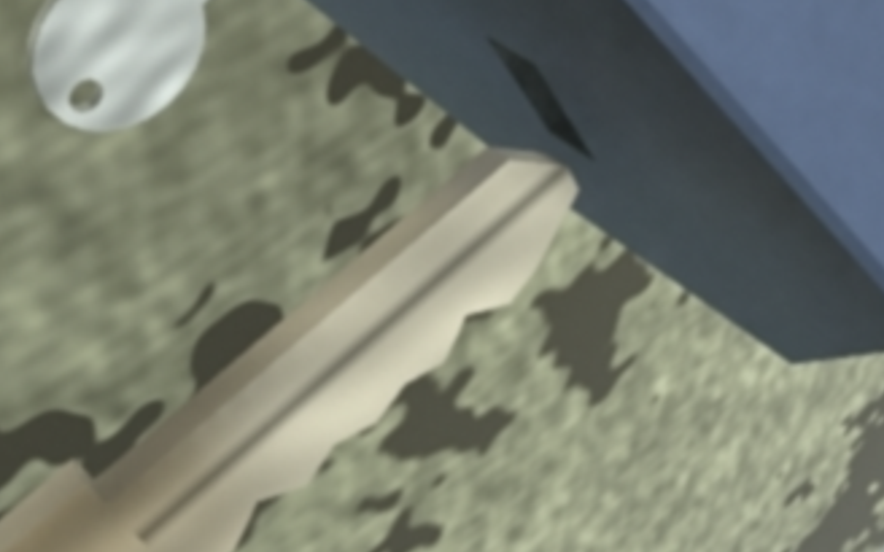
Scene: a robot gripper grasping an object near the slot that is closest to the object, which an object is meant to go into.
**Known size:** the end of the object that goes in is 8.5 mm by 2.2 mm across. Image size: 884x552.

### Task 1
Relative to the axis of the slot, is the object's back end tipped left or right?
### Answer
Left

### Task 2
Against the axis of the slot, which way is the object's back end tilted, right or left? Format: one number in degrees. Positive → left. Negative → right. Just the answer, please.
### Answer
6

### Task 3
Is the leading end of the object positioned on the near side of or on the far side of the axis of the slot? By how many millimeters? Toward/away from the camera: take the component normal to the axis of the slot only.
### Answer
Near side, 5 mm

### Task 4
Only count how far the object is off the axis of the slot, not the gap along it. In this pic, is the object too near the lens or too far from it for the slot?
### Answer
Too near

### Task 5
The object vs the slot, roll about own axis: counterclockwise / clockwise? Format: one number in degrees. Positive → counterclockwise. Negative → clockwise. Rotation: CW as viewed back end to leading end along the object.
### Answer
11

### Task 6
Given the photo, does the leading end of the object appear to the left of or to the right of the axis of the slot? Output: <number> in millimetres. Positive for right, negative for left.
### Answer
3

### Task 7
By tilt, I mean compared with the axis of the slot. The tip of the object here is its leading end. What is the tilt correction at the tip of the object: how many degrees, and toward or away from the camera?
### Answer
7° toward the camera

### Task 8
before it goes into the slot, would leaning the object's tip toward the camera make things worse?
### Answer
no
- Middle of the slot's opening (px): [543, 101]
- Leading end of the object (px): [558, 166]
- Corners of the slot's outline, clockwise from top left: [492, 43], [536, 69], [590, 156], [548, 129]
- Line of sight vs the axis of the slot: 77°
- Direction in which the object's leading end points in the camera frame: [0.76, -0.62, 0.22]
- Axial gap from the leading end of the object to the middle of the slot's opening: 4 mm
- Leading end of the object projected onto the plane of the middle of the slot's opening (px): [597, 122]
